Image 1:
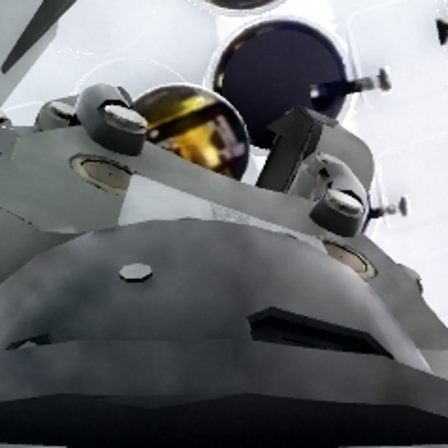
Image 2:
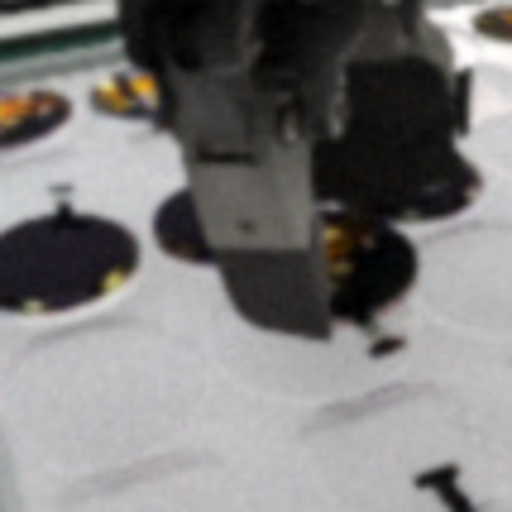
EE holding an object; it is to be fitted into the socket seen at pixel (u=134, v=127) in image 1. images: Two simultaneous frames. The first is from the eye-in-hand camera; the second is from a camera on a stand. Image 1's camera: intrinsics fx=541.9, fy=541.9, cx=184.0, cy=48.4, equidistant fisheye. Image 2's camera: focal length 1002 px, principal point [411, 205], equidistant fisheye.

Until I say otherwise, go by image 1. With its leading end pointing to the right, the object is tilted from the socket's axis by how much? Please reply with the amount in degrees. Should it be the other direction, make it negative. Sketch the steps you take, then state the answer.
Leading end at [181, 147]
10 mm back along its center line: [178, 159]
If it were straight, that would be at [179, 159]
The difference has a component of 0.6 px to the left
At about 3.13 px/mm, that's 0.6 / 3.13 = 0.2 mm
Its rear end leans asin(0.2 / 10) = 1° that way, so its leading end points to the right
Answer: 1
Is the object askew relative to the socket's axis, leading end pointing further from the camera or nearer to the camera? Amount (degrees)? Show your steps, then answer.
If it were straight, the object would be seen about 23° from end-on
It's seen about 25° from end-on
Its rear end leans 25 - 23 = 2° further from the camera, so its leading end points nearer to the camera
Answer: 2 degrees nearer
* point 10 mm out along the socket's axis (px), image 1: [128, 138]
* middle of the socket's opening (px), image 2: [312, 326]
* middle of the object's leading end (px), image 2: [324, 269]
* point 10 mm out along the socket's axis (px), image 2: [311, 292]
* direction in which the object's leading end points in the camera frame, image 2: [-0.06, 0.84, 0.54]
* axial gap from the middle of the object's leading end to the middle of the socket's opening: 4.0 mm
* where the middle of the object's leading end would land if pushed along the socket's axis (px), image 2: [324, 282]
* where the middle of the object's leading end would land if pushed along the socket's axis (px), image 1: [182, 142]
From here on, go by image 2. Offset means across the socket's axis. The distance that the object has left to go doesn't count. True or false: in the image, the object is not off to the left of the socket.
True
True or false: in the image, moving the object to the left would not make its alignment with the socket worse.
True
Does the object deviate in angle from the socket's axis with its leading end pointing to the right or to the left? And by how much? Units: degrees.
1 degree left
